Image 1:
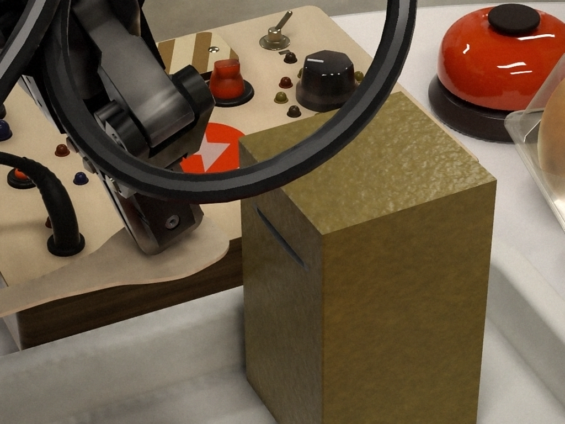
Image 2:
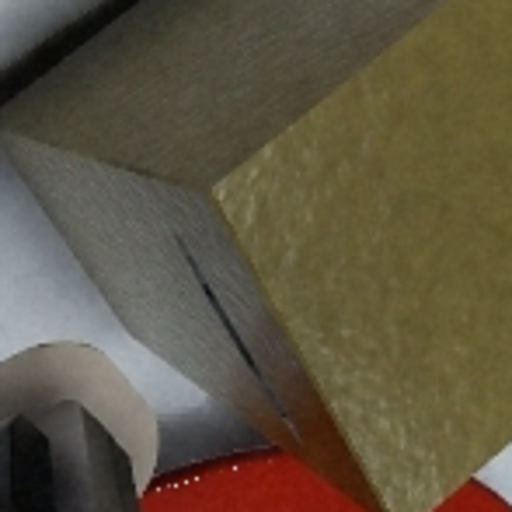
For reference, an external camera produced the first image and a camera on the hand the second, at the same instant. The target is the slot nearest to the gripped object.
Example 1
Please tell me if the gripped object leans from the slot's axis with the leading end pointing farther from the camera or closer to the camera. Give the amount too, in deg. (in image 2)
0°

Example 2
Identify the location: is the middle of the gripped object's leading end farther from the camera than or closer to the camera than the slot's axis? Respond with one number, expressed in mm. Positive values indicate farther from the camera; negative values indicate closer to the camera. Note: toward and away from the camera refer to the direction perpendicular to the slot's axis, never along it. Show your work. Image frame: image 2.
Image 2: leading end at (128, 381), slot at (240, 346)
Image 1: leading end at (220, 230), slot at (280, 238)
Let g be the gap along the axis, d the offset away from image 2's camera, and s the offset downward in image 2
s ≈ -5.9 mm
In image 2 it looks 14.3 mm out along the axis: 0.98 g + 0.22 d + 0.01 s = 14.3
In image 1 it looks -8.1 mm across the axis (down is positive): 0.98 d + 0.18 s = -8.1
Solving: g = 16.3 mm, d = -7.2 mm
So: -7.2

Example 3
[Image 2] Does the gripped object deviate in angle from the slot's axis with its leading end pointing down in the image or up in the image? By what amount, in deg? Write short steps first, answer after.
Leading end at (128, 381)
10 mm back along its center line: (73, 433)
If it were straight, that would be at (69, 429)
The difference has a component of 5.6 px down in the image
At about 7.69 px/mm, that's 5.6 / 7.69 = 0.7 mm
Its rear end leans asin(0.7 / 10) = 4° that way, so its leading end points up in the image
So: Up, 4°

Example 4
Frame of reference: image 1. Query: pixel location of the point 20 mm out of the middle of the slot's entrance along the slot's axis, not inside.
(221, 257)

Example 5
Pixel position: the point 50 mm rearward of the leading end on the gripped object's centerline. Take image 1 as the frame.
(71, 277)

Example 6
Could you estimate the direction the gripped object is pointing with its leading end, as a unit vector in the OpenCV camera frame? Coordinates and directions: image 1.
[0.86, -0.27, 0.42]

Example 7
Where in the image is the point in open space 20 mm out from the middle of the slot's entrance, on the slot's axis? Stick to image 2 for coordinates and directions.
(131, 435)

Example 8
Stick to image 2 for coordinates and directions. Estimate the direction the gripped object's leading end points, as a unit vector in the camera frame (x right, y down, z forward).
[0.72, -0.69, 0.09]

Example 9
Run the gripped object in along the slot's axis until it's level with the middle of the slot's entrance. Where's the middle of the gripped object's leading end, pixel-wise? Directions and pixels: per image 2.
(223, 304)

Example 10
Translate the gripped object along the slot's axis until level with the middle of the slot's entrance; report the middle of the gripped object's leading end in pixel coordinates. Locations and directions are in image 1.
(267, 215)

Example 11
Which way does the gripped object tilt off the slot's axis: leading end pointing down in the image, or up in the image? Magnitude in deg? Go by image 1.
Up, 1°

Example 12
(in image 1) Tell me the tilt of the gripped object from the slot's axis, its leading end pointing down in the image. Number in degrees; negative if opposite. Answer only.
-1
